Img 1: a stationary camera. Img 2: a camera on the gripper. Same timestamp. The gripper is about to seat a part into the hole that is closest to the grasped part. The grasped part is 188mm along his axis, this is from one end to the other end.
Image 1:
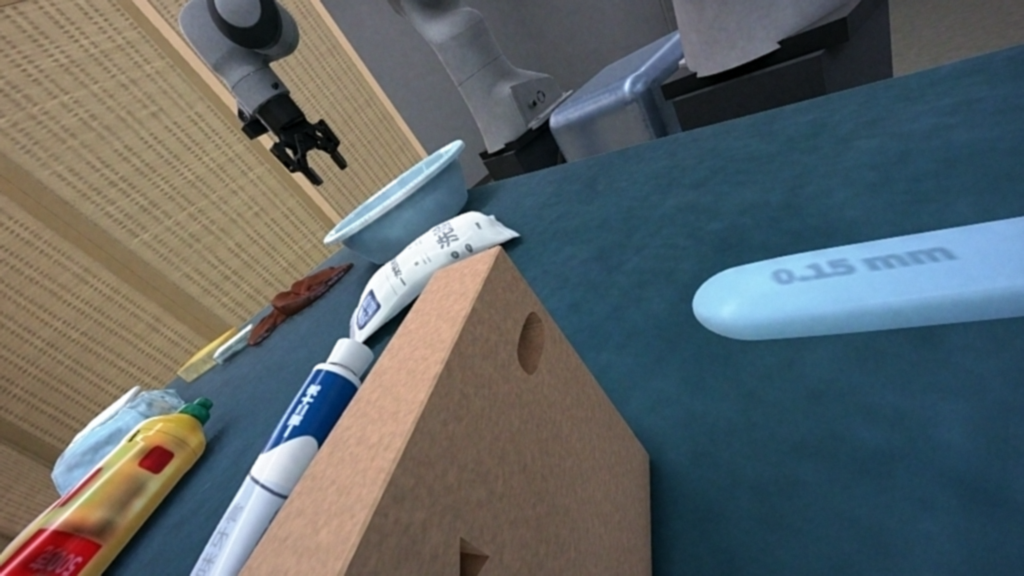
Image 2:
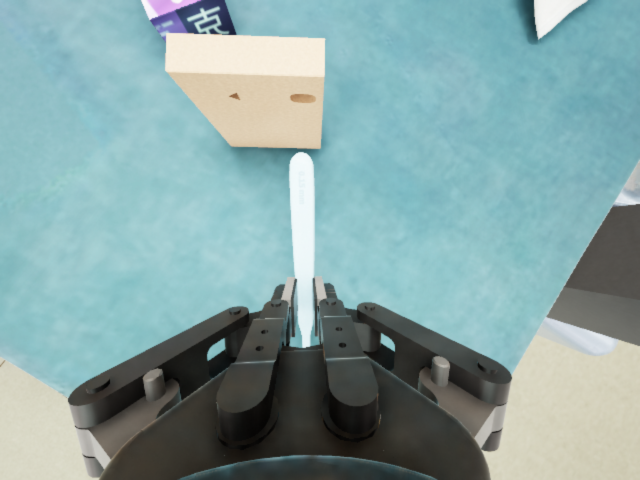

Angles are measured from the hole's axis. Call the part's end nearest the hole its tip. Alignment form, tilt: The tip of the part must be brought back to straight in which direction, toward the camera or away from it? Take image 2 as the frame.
The tip must be brought back 9.6° away from the camera.

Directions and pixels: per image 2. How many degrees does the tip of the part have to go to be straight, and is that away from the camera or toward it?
9.6°, away from the camera

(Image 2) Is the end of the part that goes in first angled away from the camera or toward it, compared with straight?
toward
